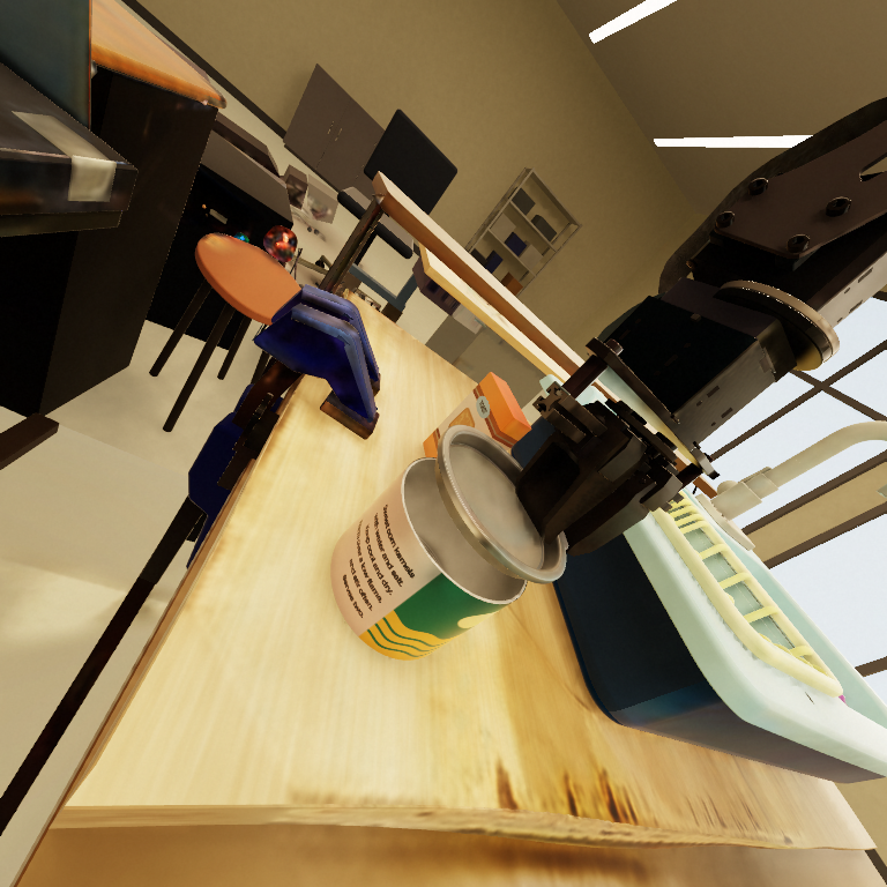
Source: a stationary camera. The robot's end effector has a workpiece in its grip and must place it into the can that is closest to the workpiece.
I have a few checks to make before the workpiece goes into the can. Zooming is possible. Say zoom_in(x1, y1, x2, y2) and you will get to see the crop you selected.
zoom_in(340, 390, 600, 650)
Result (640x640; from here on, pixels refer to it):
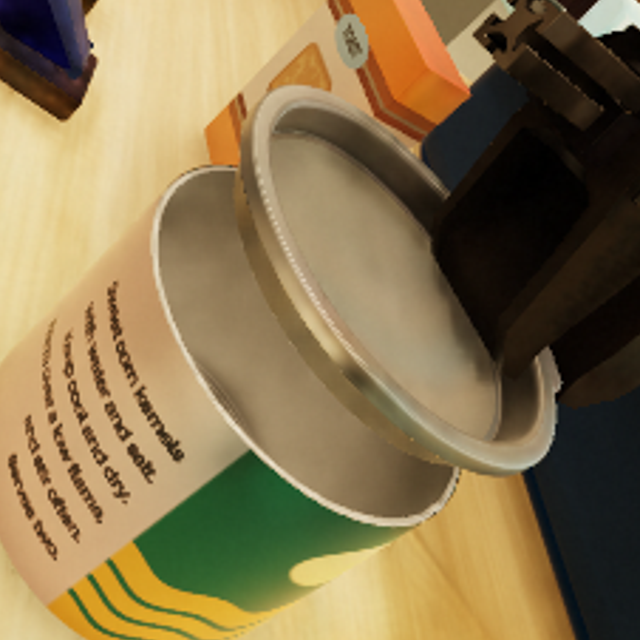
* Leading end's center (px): (370, 286)
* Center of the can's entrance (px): (317, 324)
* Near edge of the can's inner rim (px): (220, 403)
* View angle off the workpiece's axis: 64 degrees
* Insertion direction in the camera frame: [-0.63, 0.64, 0.44]
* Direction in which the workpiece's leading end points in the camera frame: [-0.68, 0.60, 0.43]
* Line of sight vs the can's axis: 59 degrees
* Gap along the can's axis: 9.9 mm
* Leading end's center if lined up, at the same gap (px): (360, 288)
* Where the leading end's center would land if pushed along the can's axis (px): (327, 320)
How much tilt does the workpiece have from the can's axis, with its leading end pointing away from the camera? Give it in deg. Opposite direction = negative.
-1
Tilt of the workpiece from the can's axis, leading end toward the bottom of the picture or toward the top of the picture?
Up
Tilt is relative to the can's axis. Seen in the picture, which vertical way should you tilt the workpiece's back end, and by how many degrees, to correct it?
Up, 3°
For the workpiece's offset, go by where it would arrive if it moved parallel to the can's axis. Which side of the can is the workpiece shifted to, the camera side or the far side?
The far side, 3.1 mm.
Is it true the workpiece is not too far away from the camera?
No
